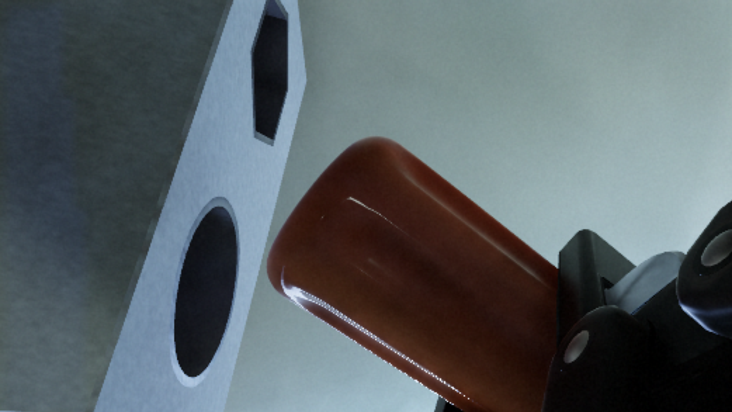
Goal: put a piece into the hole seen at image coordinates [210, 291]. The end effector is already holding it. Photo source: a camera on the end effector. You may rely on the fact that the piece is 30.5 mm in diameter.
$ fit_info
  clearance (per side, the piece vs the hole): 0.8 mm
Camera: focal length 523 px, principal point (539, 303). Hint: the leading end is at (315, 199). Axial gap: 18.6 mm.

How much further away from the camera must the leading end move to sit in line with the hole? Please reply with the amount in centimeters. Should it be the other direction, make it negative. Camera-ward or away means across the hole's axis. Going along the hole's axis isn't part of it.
2.0
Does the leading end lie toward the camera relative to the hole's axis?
yes
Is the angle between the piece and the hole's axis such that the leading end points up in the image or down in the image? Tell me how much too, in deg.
27° up
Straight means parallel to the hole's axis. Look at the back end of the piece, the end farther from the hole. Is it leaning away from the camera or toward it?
Away
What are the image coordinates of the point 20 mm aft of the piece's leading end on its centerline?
(420, 274)
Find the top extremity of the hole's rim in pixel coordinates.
(222, 206)
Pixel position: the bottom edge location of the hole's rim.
(197, 376)
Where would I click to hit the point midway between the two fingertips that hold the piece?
(547, 326)
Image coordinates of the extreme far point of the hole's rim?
(234, 288)
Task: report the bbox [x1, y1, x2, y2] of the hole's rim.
[173, 206, 236, 377]
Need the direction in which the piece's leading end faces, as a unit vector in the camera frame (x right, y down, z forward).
[-0.77, -0.58, -0.28]
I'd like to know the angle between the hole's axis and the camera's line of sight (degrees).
74
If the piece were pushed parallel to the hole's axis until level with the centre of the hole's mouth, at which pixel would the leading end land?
(182, 174)
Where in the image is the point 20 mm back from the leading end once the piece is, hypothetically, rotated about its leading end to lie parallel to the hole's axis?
(441, 223)
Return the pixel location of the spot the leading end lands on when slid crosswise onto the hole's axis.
(316, 305)
